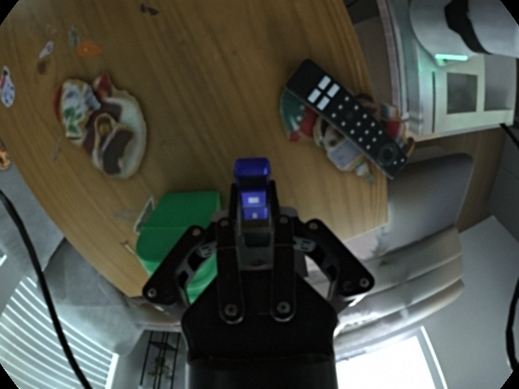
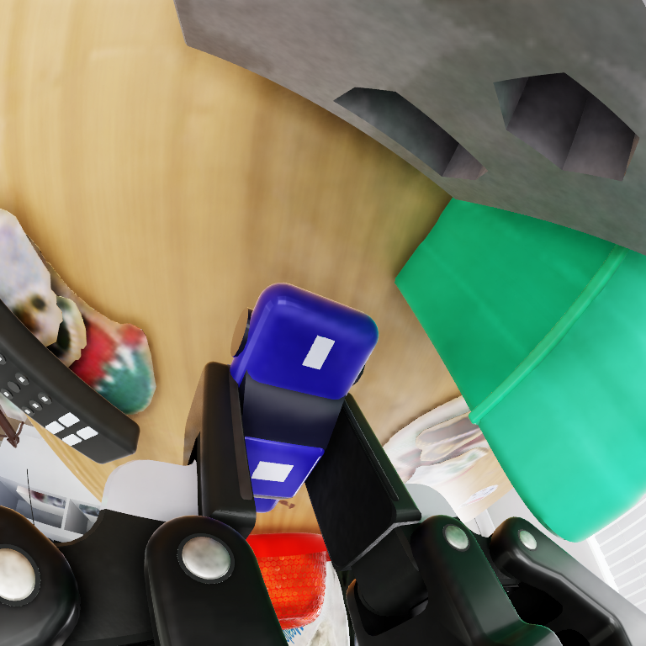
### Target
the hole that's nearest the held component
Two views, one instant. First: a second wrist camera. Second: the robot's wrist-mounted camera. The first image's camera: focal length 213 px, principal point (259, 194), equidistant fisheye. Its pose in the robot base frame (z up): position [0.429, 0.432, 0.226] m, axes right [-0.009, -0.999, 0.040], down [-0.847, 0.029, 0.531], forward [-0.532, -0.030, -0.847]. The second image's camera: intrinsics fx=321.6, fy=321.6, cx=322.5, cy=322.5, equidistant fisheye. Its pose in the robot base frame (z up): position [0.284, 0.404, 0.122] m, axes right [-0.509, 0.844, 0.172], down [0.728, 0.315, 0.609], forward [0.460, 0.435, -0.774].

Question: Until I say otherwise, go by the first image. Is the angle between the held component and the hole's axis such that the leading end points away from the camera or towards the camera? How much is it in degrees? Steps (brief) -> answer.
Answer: Leading end at (255, 217)
50 mm back along its center line: (252, 175)
If it were straight, that would be at (254, 175)
The difference has a component of 0.0 px away from the camera
At about 0.86 px/mm, that's 0.0 / 0.86 = 0.0 mm
Its back end leans asin(0.0 / 50) = 0° that way
=> 0 degrees
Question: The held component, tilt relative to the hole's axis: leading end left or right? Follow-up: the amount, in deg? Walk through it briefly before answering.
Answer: Leading end at (255, 217)
50 mm back along its center line: (252, 175)
If it were straight, that would be at (254, 175)
The difference has a component of 1.6 px left
At about 1.34 px/mm, that's 1.6 / 1.34 = 1.2 mm
Its back end leans asin(1.2 / 50) = 1° that way, so its leading end points right
=> Right, 1 degree
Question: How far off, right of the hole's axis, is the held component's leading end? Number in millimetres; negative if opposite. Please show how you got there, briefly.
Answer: Leading end at (255, 217), hole at (257, 239)
Gap along the axis ≈ 34.8 mm
Pushed straight in, it lands at (255, 237)
Its miss has a component of 1.7 px left
Scale that way ≈ 0.96 px/mm
Offset = 1.7 / 0.96 = 1.8 mm
=> -1.8
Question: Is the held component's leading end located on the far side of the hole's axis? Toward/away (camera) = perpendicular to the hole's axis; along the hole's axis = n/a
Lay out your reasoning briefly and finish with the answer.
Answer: The first image: leading end at (255, 217), hole at (257, 239)
The second image: leading end at (331, 300), hole at (416, 136)
Let g be the gap along the axis, d the offset away from the first image's camera, and s the offset to the right in the first image
s ≈ -1.7 mm
In the first image it looks 20.7 mm out along the axis: 0.54 g + 0.84 d + 0.01 s = 20.7
In the second image it looks 33.4 mm out along the axis: 0.93 g + 0.33 d - 0.16 s = 33.4
Solving: g = 34.8 mm, d = 2.3 mm
=> Yes
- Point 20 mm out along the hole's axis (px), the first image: (257, 228)
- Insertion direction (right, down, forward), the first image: [0.00, 0.70, 0.71]
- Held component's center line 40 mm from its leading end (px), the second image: (257, 447)
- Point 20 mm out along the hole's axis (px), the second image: (366, 229)
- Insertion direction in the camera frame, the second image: [0.46, -0.85, -0.27]
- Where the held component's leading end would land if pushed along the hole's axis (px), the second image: (416, 142)
